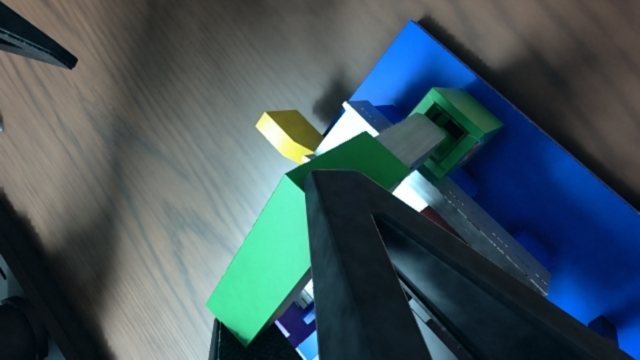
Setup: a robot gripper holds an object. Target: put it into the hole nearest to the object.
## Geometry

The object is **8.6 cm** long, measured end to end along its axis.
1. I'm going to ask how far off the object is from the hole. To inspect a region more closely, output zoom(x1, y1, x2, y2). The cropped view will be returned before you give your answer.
zoom(370, 80, 500, 210)
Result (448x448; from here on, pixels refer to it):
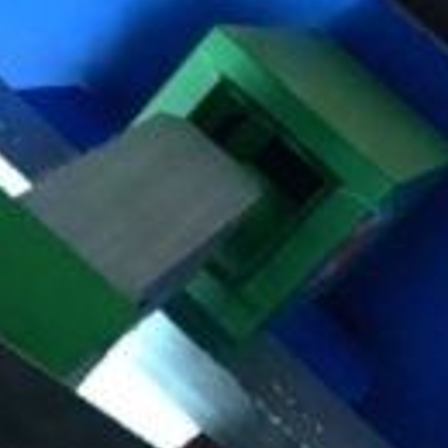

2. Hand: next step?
Swing the object's back end 8 degrees toward the top of the picture and 7 degrees to the near side, pivoting on its leading end. Shift the object 1 mm toward the bottom of the picture and 3 mm to the near side. Then slide it straight in.
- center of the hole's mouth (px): (229, 186)
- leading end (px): (193, 185)
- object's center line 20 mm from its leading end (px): (121, 236)
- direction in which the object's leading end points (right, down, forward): [0.54, -0.33, 0.77]
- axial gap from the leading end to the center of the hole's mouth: 2 mm
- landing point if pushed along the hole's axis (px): (198, 184)
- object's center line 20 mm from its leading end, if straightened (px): (135, 202)
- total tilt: 11 degrees
